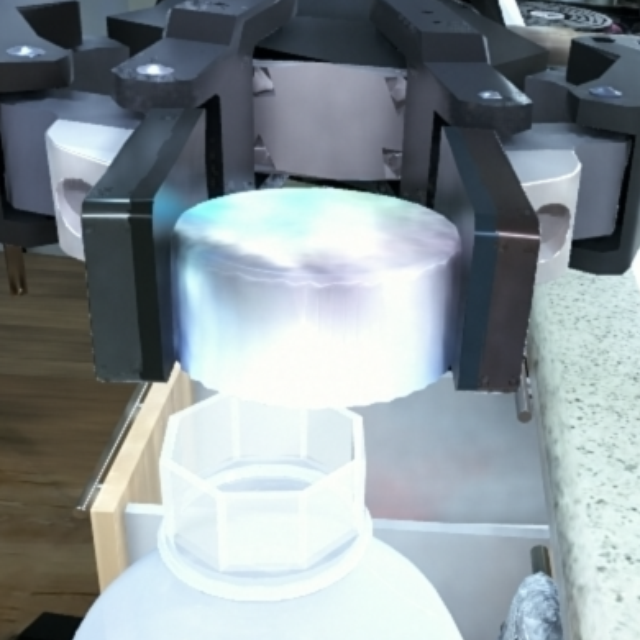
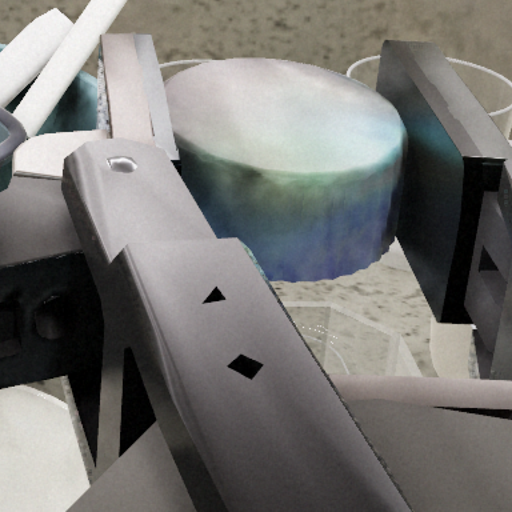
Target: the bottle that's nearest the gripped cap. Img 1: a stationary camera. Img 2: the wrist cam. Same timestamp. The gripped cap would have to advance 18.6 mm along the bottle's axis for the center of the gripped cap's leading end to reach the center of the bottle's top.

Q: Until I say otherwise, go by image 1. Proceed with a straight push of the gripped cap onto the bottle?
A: Not yet. Swing the gripped cap's rear end 4.1 deg toward the camera, pivoting on its lower end. Move the gripped cap 6.6 mm left and 7.3 mm away from the camera. Then slide it straight on.
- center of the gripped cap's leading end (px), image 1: [317, 345]
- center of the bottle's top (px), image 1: [265, 438]
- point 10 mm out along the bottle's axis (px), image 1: [264, 375]
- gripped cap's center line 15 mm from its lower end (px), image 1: [318, 226]
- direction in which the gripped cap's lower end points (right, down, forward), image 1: [-0.08, 0.89, 0.45]
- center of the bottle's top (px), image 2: [316, 356]
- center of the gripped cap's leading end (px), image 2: [267, 208]
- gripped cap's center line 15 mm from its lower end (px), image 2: [279, 111]
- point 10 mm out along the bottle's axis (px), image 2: [323, 293]
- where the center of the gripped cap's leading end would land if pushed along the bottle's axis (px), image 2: [256, 325]
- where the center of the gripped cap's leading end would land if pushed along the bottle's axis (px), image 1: [316, 469]
